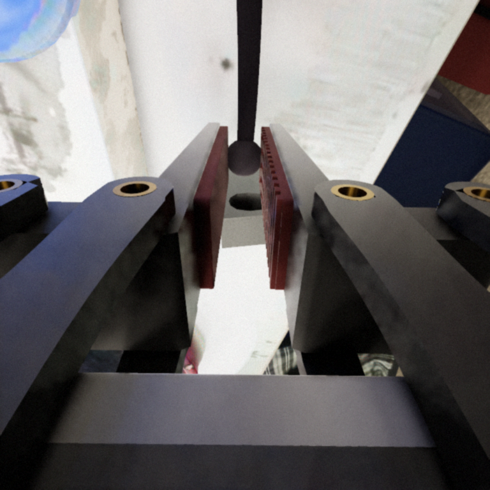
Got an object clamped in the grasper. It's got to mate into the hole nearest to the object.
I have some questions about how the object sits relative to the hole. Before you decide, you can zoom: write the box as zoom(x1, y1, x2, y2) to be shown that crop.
zoom(110, 0, 390, 280)
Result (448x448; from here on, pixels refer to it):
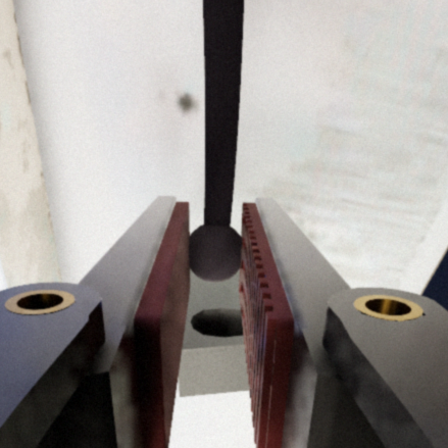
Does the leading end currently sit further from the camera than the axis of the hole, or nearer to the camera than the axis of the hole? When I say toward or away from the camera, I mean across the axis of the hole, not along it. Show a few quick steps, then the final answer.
Leading end at (214, 280), hole at (223, 322)
Gap along the axis ≈ 20.7 mm
Pushed straight in, it lands at (214, 347)
Its miss has a component of 25.3 px nearer to the camera
Scale that way ≈ 2.01 px/mm
Offset = 25.3 / 2.01 = 12.6 mm
Answer: Nearer
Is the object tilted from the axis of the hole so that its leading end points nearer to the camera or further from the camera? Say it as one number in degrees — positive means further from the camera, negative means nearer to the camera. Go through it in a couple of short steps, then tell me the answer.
If it were straight, the object would be seen about 61° from end-on
It's seen about 66° from end-on
Its rear end leans 66 - 61 = 5° further from the camera, so its leading end points nearer to the camera
Answer: -5
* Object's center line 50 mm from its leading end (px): (216, 33)
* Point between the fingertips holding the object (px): (215, 250)
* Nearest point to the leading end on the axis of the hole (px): (224, 257)
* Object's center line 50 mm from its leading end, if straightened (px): (215, 35)
